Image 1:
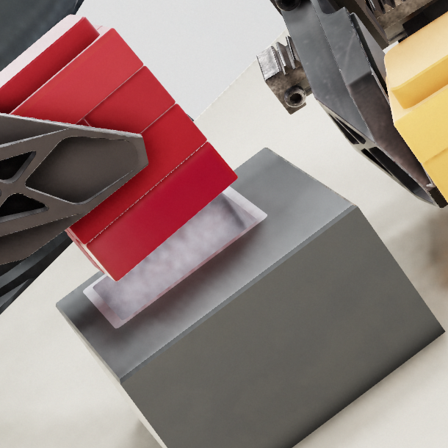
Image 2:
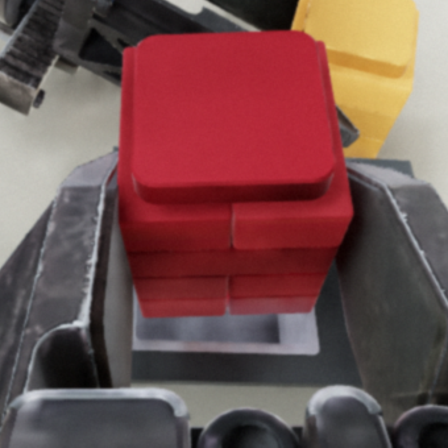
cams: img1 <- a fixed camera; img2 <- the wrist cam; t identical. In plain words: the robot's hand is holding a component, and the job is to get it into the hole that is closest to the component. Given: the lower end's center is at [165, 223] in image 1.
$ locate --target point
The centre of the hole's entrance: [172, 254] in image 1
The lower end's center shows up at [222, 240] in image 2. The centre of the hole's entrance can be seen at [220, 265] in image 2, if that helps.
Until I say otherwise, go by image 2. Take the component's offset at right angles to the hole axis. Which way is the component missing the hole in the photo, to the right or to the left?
It's missing it to the left.
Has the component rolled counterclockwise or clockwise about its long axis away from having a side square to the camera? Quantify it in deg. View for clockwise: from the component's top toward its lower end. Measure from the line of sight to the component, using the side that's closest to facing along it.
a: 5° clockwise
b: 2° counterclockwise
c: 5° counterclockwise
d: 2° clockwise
c
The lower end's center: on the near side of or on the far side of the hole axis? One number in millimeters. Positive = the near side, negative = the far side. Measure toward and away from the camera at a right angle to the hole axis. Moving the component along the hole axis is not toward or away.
-2.3
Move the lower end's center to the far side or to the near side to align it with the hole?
Near side
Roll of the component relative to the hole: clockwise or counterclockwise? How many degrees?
1° counterclockwise
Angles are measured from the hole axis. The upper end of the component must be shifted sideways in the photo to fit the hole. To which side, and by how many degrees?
Right, 5°
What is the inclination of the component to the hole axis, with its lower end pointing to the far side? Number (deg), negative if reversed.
5
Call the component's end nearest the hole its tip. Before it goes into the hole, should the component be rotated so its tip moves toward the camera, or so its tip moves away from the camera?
It should be rotated so its tip moves toward the camera.
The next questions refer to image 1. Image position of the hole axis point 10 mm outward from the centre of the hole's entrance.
[144, 215]
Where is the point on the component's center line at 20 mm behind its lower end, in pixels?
[101, 147]
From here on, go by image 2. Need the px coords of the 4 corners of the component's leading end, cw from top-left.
[144, 176], [295, 171], [312, 313], [141, 318]
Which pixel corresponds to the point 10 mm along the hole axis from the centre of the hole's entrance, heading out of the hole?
[226, 241]
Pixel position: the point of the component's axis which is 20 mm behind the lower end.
[225, 188]
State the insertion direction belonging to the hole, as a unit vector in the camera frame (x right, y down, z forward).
[-0.08, 0.54, 0.84]
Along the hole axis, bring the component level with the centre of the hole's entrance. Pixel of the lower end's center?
[219, 255]
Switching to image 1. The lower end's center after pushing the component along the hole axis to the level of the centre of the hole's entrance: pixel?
[182, 247]
